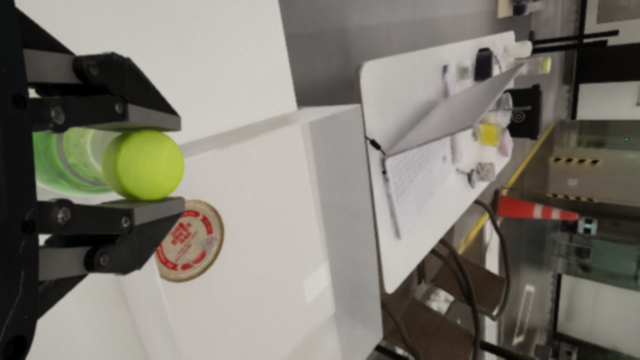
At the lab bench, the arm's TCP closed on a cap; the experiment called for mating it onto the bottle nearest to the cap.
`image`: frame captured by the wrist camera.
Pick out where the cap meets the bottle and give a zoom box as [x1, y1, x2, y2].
[30, 60, 200, 230]
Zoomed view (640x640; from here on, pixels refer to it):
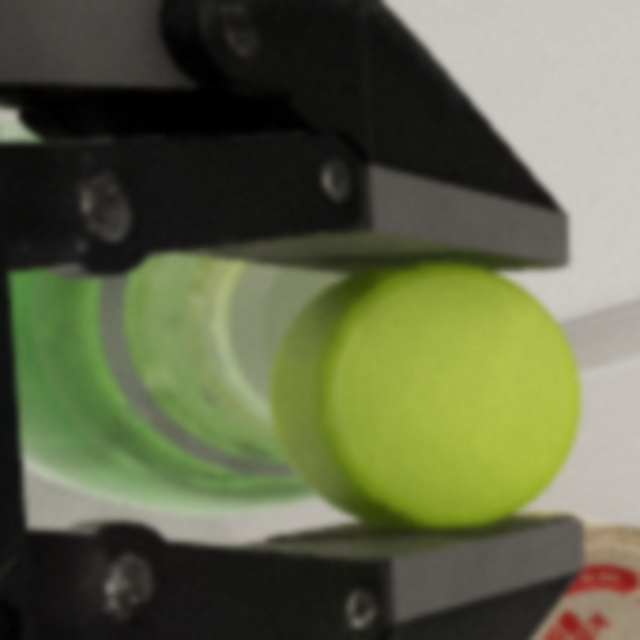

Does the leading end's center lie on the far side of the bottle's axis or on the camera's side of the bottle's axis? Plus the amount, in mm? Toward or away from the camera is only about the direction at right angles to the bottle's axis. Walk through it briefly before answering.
Leading end at (411, 397), bottle at (379, 330)
Gap along the axis ≈ 12.7 mm
Pushed straight on, it lands at (365, 389)
Its miss has a component of 4.8 px towards the camera
Scale that way ≈ 8.68 px/mm
Offset = 4.8 / 8.68 = 0.6 mm
Answer: camera's side, 0.6 mm

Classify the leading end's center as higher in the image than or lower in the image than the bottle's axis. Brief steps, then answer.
Leading end at (411, 397), bottle at (379, 330)
Gap along the axis ≈ 12.7 mm
Pushed straight on, it lands at (365, 389)
Its miss has a component of 60.2 px down in the image
Scale that way ≈ 8.24 px/mm
Offset = 60.2 / 8.24 = 7.3 mm
Answer: lower

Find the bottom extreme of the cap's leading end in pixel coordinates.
(397, 528)

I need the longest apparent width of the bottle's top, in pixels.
224 px

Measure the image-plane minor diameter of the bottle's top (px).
211 px

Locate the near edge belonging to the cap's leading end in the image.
(268, 378)

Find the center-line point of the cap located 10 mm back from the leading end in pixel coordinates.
(454, 396)

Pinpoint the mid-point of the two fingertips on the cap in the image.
(467, 396)

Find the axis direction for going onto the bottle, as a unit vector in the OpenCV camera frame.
[-0.76, -0.11, 0.64]

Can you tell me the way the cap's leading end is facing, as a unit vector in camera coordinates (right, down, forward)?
[-0.79, -0.01, 0.62]

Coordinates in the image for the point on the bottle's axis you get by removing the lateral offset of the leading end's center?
(426, 335)

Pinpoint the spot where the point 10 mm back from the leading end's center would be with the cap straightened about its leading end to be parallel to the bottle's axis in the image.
(451, 405)
